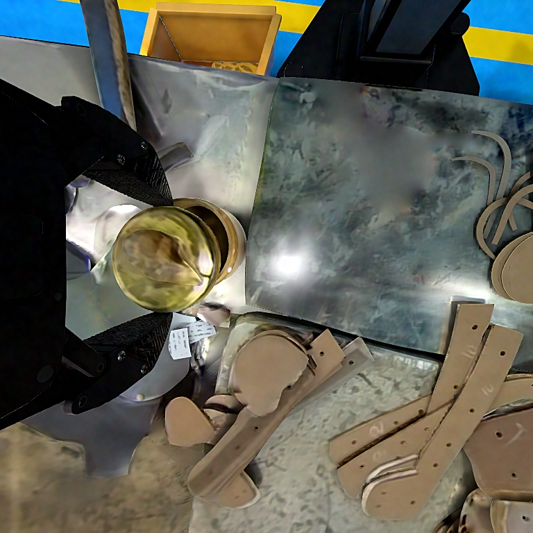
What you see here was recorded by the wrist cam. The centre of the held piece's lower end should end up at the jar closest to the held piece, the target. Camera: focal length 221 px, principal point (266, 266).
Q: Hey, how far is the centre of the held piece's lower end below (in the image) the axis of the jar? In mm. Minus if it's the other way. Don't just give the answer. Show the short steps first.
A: Leading end at (170, 259), jar at (185, 245)
Gap along the axis ≈ 8.5 mm
Pushed straight on, it lands at (174, 258)
Its miss has a component of 11.8 px toward the bottom of the picture
Scale that way ≈ 1.18 px/mm
Offset = 11.8 / 1.18 = 10.0 mm
Final answer: 10.0
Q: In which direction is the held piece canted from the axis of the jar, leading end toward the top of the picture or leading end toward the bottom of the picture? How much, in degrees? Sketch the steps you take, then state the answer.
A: Leading end at (170, 259)
30 mm back along its center line: (148, 259)
If it were straight, that would be at (149, 263)
The difference has a component of 4.5 px toward the top of the picture
At about 1.47 px/mm, that's 4.5 / 1.47 = 3.1 mm
Its tail end leans asin(3.1 / 30) = 6° that way, so its leading end points toward the bottom of the picture
Final answer: 6 deg down
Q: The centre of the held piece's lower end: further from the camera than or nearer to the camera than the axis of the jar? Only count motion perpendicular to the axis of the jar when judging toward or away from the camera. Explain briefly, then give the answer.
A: Leading end at (170, 259), jar at (185, 245)
Gap along the axis ≈ 8.5 mm
Pushed straight on, it lands at (174, 258)
Its miss has a component of 12.4 px further from the camera
Scale that way ≈ 1.14 px/mm
Offset = 12.4 / 1.14 = 10.9 mm
Final answer: further
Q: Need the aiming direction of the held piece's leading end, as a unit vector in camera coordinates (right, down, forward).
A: [0.05, -0.01, 1.00]
